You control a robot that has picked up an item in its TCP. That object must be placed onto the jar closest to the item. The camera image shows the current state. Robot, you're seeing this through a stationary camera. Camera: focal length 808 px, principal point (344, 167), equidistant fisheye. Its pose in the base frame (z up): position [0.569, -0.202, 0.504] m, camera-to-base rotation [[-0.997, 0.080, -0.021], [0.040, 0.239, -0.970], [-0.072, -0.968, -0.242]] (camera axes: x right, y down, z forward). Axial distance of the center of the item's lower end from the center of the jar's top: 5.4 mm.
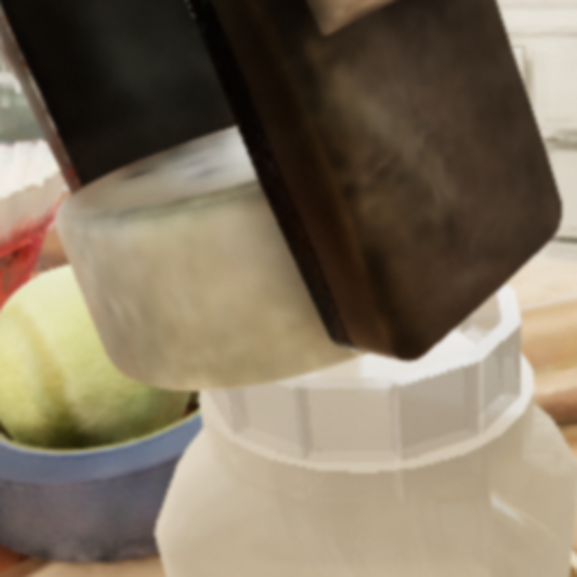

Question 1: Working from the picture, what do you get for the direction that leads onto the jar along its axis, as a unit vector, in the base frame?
[0.00, 0.00, -1.00]

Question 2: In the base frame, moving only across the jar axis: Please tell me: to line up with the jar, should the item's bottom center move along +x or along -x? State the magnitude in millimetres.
5.9 mm -x

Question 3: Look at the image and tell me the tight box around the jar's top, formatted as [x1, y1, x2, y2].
[202, 254, 519, 388]

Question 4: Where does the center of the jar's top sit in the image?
(360, 309)

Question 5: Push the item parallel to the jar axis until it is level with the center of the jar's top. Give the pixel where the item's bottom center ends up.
(307, 341)

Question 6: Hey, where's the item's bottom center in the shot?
(302, 292)

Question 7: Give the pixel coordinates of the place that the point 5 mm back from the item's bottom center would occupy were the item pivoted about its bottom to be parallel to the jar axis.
(297, 245)

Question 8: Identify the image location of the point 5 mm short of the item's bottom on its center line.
(287, 247)

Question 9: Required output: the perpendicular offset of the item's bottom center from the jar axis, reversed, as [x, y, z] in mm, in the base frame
[-5.9, -6.8, 0.0]

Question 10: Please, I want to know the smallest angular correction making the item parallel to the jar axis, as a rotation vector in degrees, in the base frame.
[-3, -12, 0]

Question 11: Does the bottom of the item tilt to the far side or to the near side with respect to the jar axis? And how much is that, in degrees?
2.7° to the near side

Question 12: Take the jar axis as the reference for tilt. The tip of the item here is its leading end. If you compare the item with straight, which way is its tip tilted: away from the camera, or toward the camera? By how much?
Toward the camera, 2.7 degrees

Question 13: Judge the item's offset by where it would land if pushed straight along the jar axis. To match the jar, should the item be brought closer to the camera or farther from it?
Farther

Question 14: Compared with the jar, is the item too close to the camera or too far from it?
Too close

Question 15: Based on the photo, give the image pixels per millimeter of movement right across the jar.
9.1

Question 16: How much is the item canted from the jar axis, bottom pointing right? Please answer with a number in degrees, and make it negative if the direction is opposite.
12.0

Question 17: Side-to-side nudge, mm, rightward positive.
5.9 mm

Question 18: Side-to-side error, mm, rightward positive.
-5.9 mm
